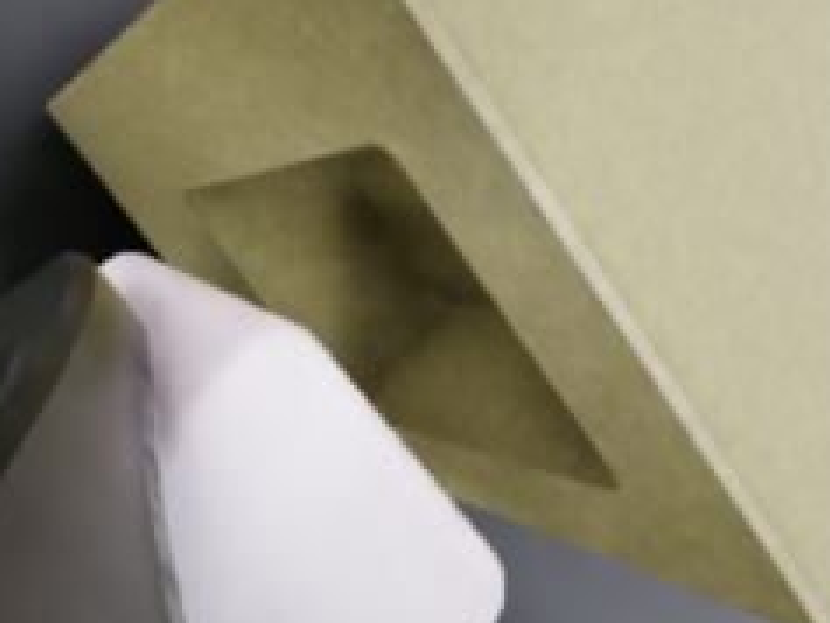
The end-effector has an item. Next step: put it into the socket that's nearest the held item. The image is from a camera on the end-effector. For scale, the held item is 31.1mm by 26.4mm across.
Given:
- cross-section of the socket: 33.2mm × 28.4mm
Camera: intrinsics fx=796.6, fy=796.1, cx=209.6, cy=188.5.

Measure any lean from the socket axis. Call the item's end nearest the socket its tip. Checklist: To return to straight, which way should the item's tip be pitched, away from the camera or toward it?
The tip should be pitched 8° away from the camera.
